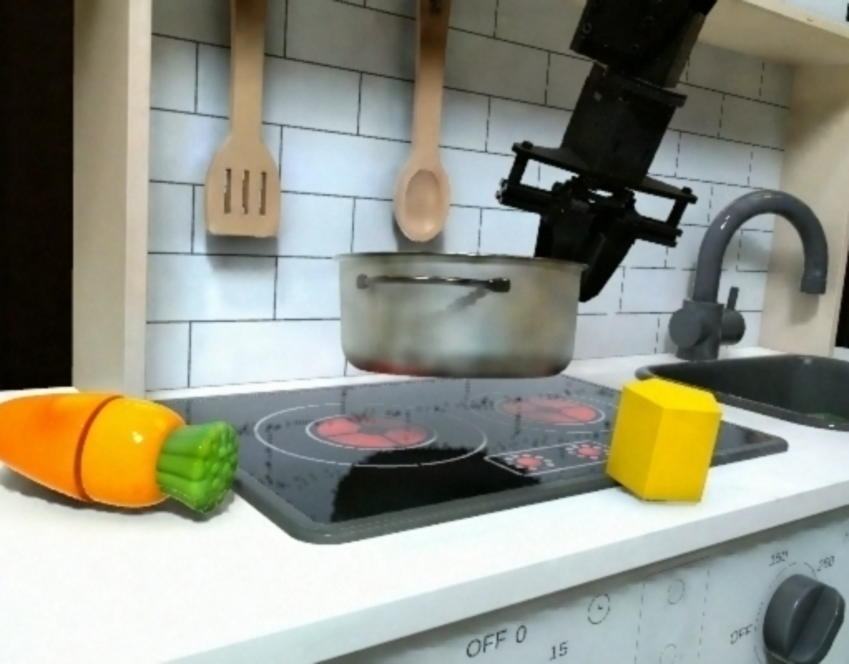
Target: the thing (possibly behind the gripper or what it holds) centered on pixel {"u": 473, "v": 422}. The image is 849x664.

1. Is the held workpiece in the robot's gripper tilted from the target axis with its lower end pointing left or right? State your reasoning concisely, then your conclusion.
Lower end at (457, 372)
50 mm back along its center line: (460, 267)
If it were straight, that would be at (464, 267)
The difference has a component of 4.4 px left
At about 2.11 px/mm, that's 4.4 / 2.11 = 2.1 mm
Its rear end leans asin(2.1 / 50) = 2° that way, so its lower end points right
=> Right
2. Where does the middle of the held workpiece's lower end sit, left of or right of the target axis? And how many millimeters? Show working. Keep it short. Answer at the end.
Lower end at (457, 372), target at (473, 422)
Gap along the axis ≈ 28.3 mm
Pushed straight on, it lands at (453, 429)
Its miss has a component of 19.7 px left
Scale that way ≈ 2.03 px/mm
Offset = 19.7 / 2.03 = 9.7 mm
=> Left, 9.7 mm
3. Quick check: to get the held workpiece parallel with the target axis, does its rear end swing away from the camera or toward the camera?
Toward
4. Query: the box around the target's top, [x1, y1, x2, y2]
[151, 371, 777, 526]
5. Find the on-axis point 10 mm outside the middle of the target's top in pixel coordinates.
(474, 402)
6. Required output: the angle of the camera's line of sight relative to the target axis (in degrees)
76°
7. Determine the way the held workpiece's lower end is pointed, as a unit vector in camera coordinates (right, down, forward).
[-0.03, 1.00, 0.01]
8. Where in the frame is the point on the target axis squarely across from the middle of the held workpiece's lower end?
(477, 366)
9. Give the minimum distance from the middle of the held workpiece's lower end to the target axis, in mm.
19.8 mm
